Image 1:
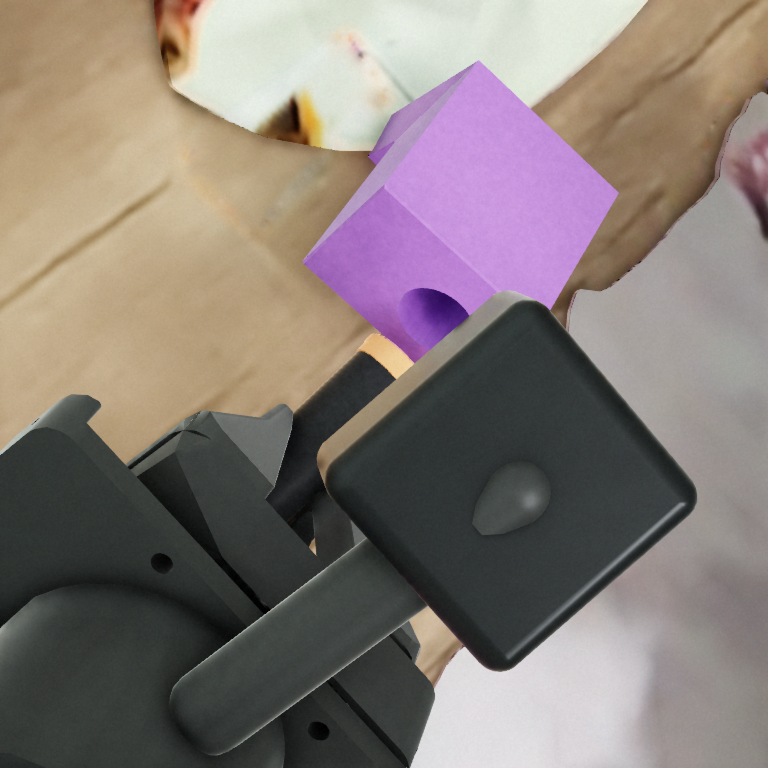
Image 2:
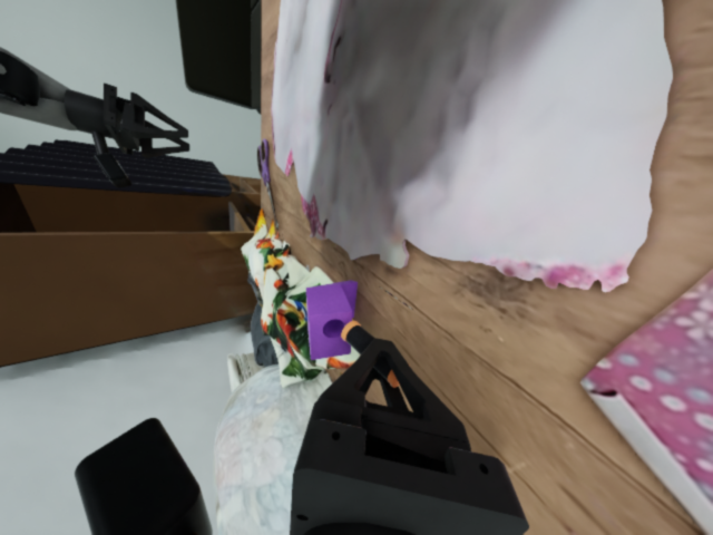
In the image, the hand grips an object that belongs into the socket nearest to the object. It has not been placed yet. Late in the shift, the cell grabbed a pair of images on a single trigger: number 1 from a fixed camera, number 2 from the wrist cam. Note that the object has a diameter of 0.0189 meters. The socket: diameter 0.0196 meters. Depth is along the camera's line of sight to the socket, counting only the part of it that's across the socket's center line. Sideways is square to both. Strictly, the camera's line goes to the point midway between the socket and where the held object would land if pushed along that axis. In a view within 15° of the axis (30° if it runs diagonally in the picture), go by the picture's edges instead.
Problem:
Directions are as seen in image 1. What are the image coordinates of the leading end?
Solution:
x=400, y=361
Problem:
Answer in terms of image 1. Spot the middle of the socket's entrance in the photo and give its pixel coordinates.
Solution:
x=435, y=321
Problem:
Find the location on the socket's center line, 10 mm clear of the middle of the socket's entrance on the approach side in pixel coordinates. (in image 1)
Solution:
x=417, y=348
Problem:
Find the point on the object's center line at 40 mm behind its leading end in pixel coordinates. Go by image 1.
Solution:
x=278, y=478
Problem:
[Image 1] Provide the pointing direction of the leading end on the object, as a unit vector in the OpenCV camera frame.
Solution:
[0.70, -0.67, 0.23]
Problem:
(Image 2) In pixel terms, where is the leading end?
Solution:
x=349, y=329
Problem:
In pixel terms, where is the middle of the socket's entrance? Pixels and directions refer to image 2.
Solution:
x=334, y=328
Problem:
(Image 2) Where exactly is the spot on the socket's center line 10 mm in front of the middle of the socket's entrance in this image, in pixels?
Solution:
x=335, y=336
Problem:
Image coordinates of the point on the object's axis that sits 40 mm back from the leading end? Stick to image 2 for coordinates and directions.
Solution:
x=383, y=360
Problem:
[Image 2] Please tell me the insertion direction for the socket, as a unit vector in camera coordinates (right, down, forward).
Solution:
[-0.26, -0.35, 0.90]
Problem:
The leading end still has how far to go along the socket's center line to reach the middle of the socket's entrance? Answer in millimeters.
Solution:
6 mm
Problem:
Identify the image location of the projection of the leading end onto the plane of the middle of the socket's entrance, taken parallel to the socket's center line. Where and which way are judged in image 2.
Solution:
x=347, y=326
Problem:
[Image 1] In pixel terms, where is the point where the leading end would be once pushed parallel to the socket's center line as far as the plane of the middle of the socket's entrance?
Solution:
x=410, y=346
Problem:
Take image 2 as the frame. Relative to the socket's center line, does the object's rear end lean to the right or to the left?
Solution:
right
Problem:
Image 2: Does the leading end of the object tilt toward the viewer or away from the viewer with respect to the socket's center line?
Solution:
toward
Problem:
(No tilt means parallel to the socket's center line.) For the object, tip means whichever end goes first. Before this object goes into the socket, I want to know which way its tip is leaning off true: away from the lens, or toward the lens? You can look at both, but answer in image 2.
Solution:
Toward the lens
